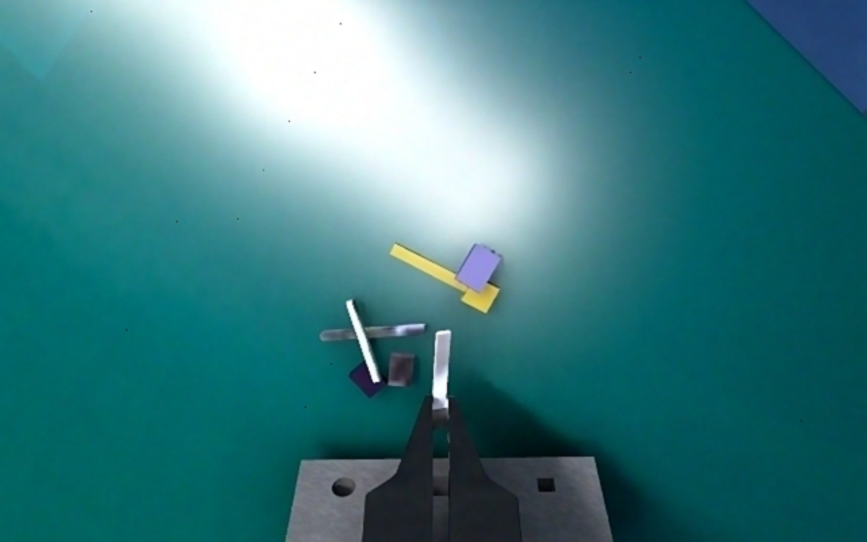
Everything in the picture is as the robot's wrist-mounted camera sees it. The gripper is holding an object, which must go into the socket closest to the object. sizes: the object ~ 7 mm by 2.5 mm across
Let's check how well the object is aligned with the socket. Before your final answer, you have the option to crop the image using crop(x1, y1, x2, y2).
crop(320, 310, 540, 530)
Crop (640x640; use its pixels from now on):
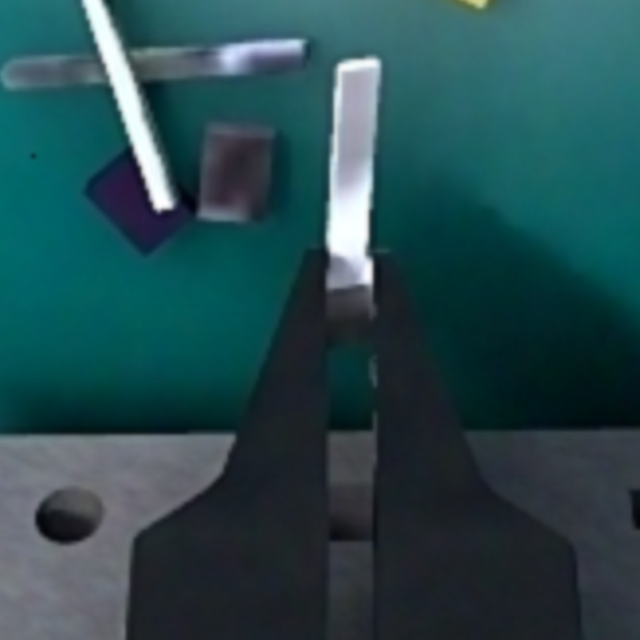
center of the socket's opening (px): (362, 511)
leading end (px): (343, 335)
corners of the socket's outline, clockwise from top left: (300, 484), (423, 483), (425, 540), (299, 541)
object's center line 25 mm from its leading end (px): (359, 101)
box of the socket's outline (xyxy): [299, 483, 425, 541]
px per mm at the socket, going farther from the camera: 10.1
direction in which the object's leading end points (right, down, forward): [-0.04, 0.82, 0.58]
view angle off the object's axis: 42.8°
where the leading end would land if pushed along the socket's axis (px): (346, 434)
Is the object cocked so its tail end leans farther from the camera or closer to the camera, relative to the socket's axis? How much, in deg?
closer, 0.2°
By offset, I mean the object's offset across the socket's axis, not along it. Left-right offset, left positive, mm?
1.1 mm
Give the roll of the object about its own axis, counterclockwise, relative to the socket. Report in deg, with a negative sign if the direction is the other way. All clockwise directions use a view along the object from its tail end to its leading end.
16.4
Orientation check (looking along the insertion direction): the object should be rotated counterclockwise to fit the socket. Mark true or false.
False
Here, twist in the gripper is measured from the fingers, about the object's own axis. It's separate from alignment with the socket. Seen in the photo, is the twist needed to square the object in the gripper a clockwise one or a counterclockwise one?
It's a clockwise twist.
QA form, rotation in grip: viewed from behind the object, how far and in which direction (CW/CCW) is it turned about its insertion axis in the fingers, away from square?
16.2° CCW
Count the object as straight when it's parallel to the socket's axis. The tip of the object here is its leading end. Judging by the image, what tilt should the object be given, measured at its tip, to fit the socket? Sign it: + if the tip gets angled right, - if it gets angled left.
3.8°
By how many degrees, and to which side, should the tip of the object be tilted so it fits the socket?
3.8° to the right
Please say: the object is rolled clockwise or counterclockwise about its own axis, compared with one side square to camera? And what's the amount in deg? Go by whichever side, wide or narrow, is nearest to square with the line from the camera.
counterclockwise, 19.3°
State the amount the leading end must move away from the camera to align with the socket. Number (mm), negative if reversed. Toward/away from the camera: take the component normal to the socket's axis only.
-8.0
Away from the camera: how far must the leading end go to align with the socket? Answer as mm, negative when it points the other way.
-8.0
